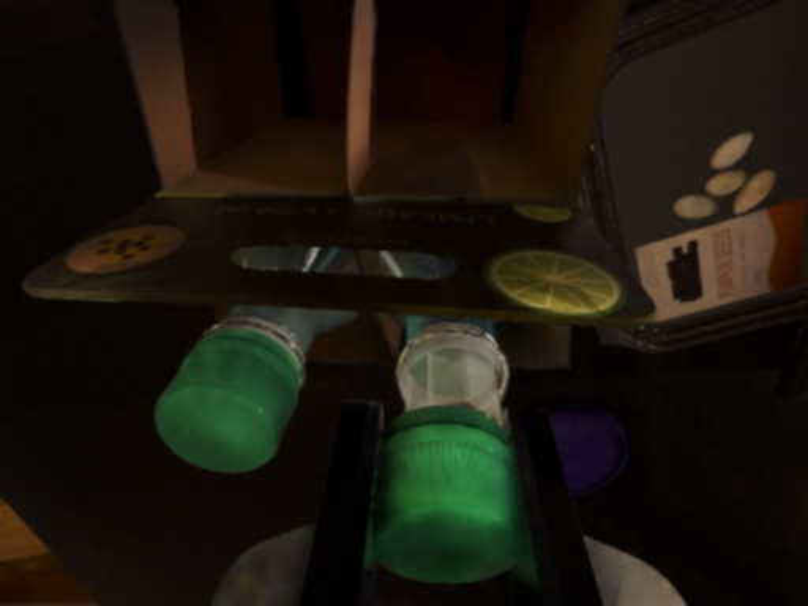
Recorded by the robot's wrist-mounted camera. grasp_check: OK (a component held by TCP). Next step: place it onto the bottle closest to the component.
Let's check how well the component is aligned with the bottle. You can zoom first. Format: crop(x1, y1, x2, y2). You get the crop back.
crop(340, 340, 600, 600)
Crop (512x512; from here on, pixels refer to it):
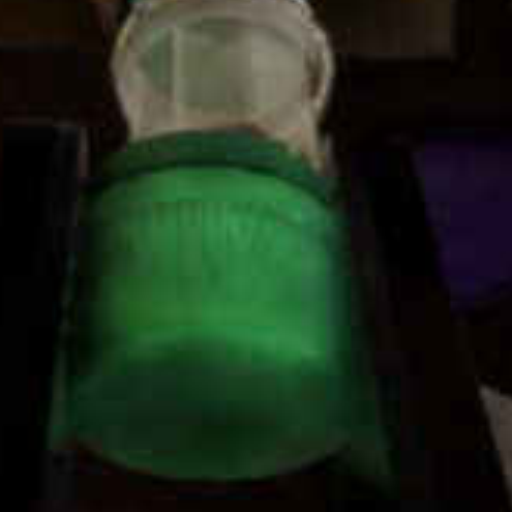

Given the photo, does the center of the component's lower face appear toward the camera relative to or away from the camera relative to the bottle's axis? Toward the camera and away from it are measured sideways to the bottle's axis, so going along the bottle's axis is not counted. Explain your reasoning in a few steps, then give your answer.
Leading end at x=203, y=214, bottle at x=227, y=186
Gap along the axis ≈ 5.0 mm
Pushed straight on, it lands at x=202, y=175
Its miss has a component of 12.3 px toward the camera
Scale that way ≈ 6.98 px/mm
Offset = 12.3 / 6.98 = 1.8 mm
So: Toward

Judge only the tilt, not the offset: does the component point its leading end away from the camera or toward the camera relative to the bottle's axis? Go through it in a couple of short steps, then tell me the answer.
Leading end at x=203, y=214
10 mm back along its center line: x=206, y=311
If it were straight, that would be at x=205, y=305
The difference has a component of 6.9 px away from the camera
At about 7.28 px/mm, that's 6.9 / 7.28 = 0.9 mm
Its back end leans asin(0.9 / 10) = 5° that way, so its leading end points toward the camera
So: Toward

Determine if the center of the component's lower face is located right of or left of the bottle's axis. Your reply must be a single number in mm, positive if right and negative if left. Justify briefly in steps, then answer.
Leading end at x=203, y=214, bottle at x=227, y=186
Gap along the axis ≈ 5.0 mm
Pushed straight on, it lands at x=202, y=175
Its miss has a component of 24.7 px left
Scale that way ≈ 9.91 px/mm
Offset = 24.7 / 9.91 = 2.5 mm
So: -2.5

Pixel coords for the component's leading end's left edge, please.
x=75, y=215

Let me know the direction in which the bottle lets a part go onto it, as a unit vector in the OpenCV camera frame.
[0.05, -0.52, 0.85]

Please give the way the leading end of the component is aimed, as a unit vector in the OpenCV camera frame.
[0.04, -0.60, 0.80]

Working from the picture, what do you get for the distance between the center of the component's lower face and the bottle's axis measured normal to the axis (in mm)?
3.0
